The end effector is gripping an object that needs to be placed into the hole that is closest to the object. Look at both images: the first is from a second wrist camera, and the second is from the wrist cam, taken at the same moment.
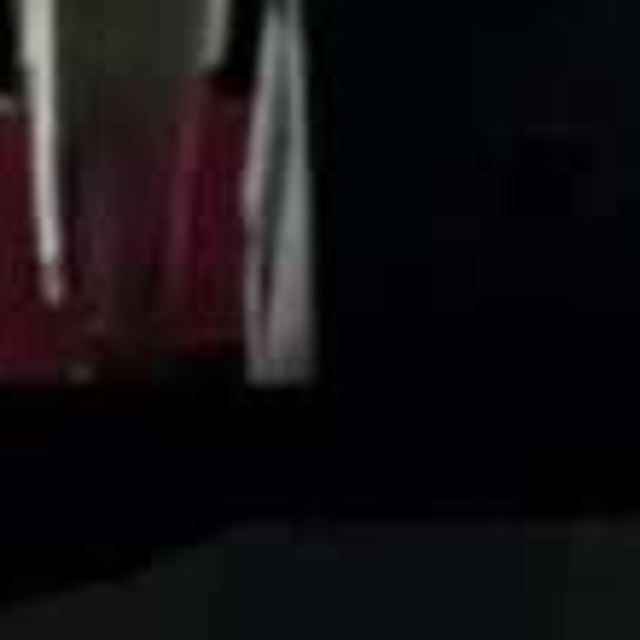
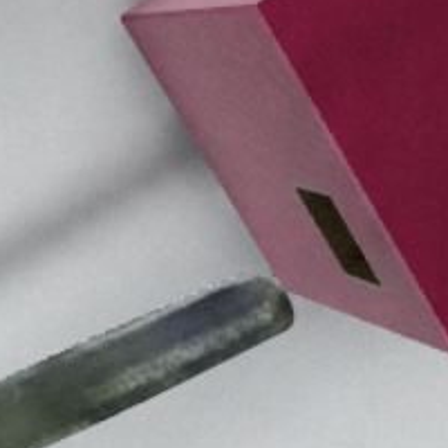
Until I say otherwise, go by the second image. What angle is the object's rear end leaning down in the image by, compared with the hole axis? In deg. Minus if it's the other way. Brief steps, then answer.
Leading end at (281, 293)
30 mm back along its center line: (88, 381)
If it were straight, that would be at (106, 409)
The difference has a component of 33.4 px up in the image
At about 7.05 px/mm, that's 33.4 / 7.05 = 4.7 mm
Its rear end leans asin(4.7 / 30) = 9° that way, so its leading end points down in the image
Answer: -9
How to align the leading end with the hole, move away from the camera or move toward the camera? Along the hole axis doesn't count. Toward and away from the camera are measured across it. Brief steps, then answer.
The second image: leading end at (281, 293), hole at (337, 235)
The first image: leading end at (109, 322), hole at (170, 390)
Let g be the gap along the axis, d the offset away from the second image's camera, and s the offset downward in the second image
s ≈ 2.4 mm
In the second image it looks 10.5 mm out along the axis: 0.94 g + 0.34 d = 10.5
In the first image it looks 6.8 mm out along the axis: 0.38 g + 0.89 d - 0.25 s = 6.8
Solving: g = 9.7 mm, d = 4.2 mm
Answer: Toward
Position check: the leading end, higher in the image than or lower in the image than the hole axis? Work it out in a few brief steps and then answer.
Leading end at (281, 293), hole at (337, 235)
Gap along the axis ≈ 9.6 mm
Pushed straight in, it lands at (339, 255)
Its miss has a component of 17.5 px down in the image
Scale that way ≈ 7.38 px/mm
Offset = 17.5 / 7.38 = 2.4 mm
Answer: Lower
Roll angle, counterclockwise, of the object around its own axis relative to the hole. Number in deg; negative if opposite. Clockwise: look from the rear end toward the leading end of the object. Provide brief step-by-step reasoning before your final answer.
Across its leading end, its midline runs from (265, 265) to (298, 321)
Matched to the hole, that would run from (270, 266) to (292, 320)
So it's rolled about 26° counterclockwise
Answer: 26
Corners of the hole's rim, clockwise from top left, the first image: (76, 353), (262, 337), (267, 429), (77, 445)
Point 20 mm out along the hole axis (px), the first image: (146, 296)
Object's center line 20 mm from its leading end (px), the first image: (115, 195)
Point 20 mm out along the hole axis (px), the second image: (215, 316)
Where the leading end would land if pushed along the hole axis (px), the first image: (122, 365)
